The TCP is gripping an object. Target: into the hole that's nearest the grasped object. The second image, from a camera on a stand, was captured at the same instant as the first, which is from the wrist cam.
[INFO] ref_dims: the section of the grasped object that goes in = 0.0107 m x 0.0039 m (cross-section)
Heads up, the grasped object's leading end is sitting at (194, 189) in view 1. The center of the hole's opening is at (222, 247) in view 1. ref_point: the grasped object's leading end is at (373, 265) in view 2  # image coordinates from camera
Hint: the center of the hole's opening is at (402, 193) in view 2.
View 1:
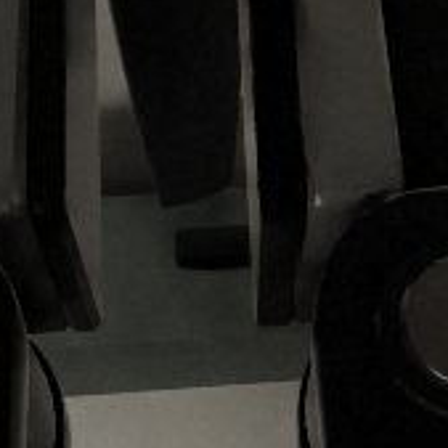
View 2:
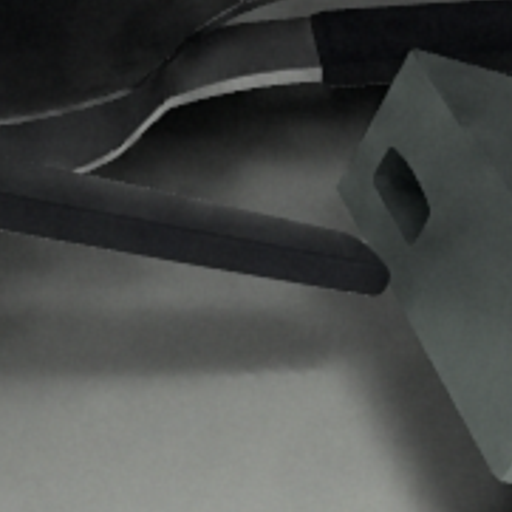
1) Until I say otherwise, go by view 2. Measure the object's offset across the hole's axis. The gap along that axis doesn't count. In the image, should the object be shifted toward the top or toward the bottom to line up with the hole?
Toward the top
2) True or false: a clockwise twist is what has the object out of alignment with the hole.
False
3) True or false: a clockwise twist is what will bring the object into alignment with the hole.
True
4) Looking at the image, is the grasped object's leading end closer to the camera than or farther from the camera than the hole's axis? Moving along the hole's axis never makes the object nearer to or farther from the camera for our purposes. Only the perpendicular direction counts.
farther
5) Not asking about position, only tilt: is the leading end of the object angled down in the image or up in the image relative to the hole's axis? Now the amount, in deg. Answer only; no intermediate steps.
0.3° up
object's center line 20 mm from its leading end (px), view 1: (189, 130)
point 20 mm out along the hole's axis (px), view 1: (221, 194)
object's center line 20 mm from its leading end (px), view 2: (195, 228)
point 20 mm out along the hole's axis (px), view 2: (225, 151)
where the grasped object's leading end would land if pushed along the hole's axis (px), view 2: (380, 267)
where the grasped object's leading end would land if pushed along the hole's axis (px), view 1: (195, 192)
